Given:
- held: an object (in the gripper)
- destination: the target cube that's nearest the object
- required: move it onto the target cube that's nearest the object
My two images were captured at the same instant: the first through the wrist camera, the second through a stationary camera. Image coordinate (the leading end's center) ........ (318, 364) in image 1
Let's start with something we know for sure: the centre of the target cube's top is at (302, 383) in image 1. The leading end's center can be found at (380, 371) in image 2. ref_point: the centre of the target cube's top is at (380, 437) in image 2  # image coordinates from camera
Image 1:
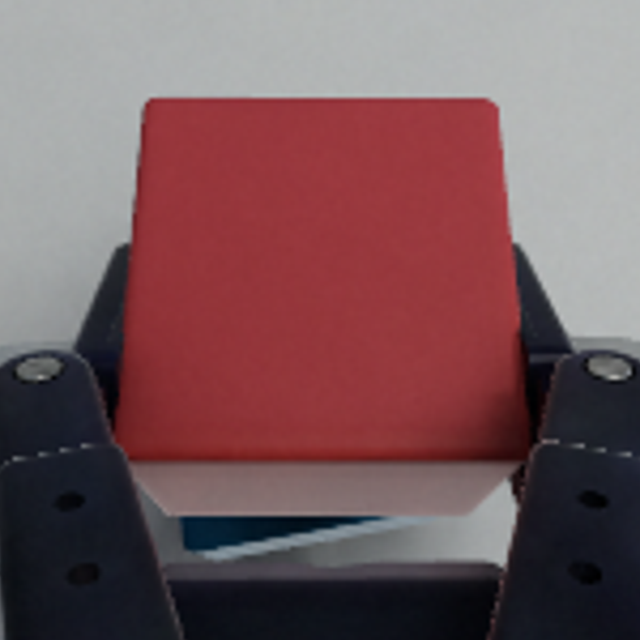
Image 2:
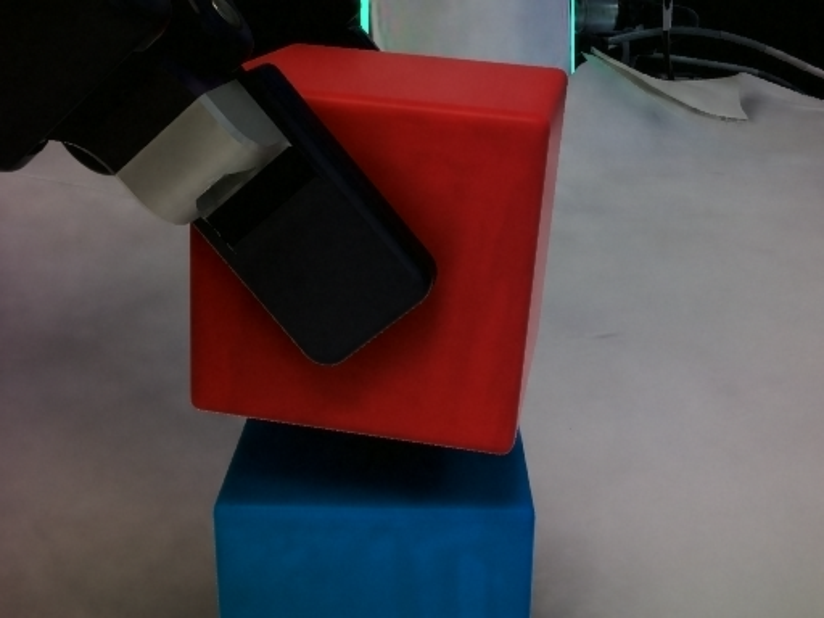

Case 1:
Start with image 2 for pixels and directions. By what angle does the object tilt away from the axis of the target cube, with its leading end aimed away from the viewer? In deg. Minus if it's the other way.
2
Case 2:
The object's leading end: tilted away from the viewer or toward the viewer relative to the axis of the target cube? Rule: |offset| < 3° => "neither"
neither
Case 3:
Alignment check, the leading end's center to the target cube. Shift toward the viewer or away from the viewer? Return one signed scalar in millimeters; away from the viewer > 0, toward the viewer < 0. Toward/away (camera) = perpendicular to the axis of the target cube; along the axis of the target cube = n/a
3
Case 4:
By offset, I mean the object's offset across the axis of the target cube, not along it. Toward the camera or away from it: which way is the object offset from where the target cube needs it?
Toward
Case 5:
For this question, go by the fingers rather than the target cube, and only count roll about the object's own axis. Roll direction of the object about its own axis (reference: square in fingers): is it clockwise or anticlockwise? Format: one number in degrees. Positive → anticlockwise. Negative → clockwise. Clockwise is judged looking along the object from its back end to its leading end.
0
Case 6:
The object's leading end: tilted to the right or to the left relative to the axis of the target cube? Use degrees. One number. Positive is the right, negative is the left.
-4
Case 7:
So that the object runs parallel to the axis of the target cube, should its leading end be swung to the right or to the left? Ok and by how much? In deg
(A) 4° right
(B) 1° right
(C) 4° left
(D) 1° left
A
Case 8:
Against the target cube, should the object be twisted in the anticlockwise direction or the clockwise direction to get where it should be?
anticlockwise
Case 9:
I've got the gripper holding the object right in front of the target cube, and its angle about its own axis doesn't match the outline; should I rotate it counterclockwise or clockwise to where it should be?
Rotate it 9° counterclockwise.
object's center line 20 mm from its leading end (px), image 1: (319, 329)
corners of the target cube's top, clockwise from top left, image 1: (153, 274), (408, 234), (465, 504), (181, 554)
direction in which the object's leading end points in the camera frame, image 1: [-0.01, 0.48, 0.88]
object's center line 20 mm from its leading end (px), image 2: (387, 258)
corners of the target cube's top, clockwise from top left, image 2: (258, 380), (514, 384), (535, 511), (209, 505)
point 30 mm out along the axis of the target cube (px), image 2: (379, 273)
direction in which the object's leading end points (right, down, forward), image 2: [-0.07, 0.94, 0.35]
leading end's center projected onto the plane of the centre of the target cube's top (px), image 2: (380, 445)
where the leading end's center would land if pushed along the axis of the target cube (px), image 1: (318, 379)
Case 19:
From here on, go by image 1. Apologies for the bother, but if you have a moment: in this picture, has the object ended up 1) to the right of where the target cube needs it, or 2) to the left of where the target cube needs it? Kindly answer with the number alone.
1
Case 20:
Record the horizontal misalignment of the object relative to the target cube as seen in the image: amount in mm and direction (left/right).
3 mm right
